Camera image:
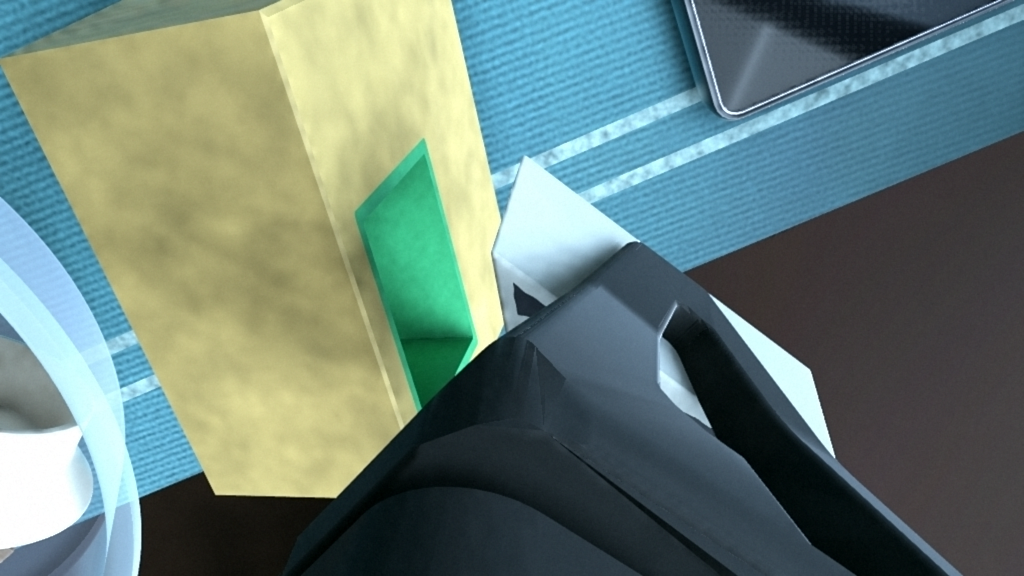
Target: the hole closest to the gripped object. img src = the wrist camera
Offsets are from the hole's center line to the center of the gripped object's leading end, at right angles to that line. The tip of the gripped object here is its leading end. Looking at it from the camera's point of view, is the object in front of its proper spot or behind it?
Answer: front

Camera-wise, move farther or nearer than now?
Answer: Farther

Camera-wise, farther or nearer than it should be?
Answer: Nearer

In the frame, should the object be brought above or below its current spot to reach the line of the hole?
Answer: Above

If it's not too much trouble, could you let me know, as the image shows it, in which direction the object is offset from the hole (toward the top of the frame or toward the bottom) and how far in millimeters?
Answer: Toward the bottom of the frame, 7 mm

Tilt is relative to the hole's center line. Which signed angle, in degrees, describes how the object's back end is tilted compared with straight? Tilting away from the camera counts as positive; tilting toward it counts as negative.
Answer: +6°

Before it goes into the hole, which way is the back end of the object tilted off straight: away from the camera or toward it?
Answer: The back end is tilted 6° away from the camera.
